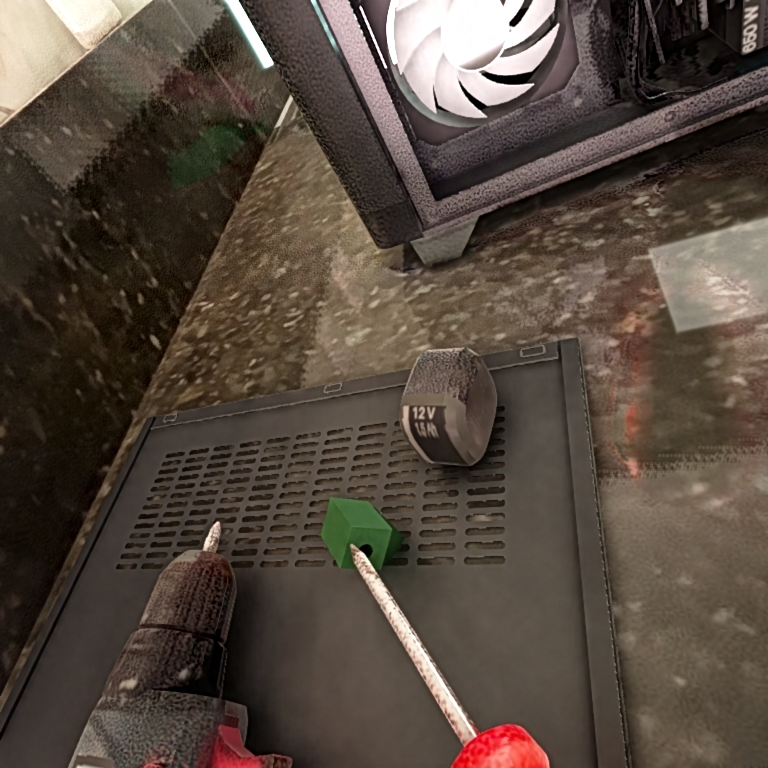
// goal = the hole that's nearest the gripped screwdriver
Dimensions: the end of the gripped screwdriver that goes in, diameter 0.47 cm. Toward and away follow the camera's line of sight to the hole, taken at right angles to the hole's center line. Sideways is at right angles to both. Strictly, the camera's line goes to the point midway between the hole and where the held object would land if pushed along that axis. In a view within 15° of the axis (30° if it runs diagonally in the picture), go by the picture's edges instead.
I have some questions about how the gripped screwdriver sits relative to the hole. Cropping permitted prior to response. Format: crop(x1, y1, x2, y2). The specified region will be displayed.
crop(290, 500, 400, 610)
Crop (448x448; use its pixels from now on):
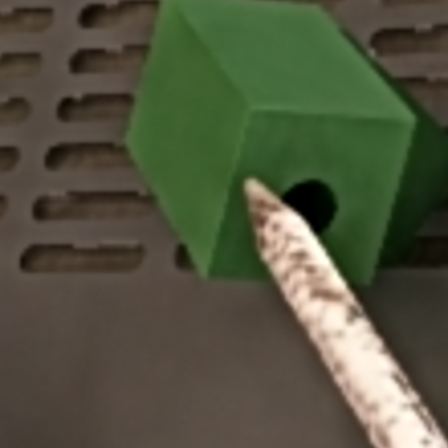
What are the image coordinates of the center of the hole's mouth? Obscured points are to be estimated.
(306, 210)
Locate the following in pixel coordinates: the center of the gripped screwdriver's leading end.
(250, 184)
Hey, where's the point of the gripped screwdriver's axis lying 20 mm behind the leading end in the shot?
(327, 312)
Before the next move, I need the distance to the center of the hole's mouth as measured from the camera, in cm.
21.6 cm
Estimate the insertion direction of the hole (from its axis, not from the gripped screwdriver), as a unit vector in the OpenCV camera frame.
[-0.39, -0.20, 0.90]
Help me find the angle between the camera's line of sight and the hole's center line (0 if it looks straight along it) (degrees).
36.4
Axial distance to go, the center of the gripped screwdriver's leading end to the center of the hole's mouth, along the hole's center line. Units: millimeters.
4.2 mm
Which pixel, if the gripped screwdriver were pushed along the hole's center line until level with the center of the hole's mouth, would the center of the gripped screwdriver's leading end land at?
(235, 163)
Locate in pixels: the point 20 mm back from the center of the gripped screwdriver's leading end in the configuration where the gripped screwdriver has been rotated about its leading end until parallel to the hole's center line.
(326, 298)
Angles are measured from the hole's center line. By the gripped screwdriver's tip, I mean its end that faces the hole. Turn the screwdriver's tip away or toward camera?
away
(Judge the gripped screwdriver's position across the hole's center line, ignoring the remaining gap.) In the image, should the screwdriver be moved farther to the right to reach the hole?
Yes
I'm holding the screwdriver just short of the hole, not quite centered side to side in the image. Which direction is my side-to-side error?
Leftward.
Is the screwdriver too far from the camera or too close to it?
Too close to the camera, by 9.3 mm.
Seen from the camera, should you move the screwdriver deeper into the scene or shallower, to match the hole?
Deeper
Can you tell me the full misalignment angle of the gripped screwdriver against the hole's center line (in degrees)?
4.0
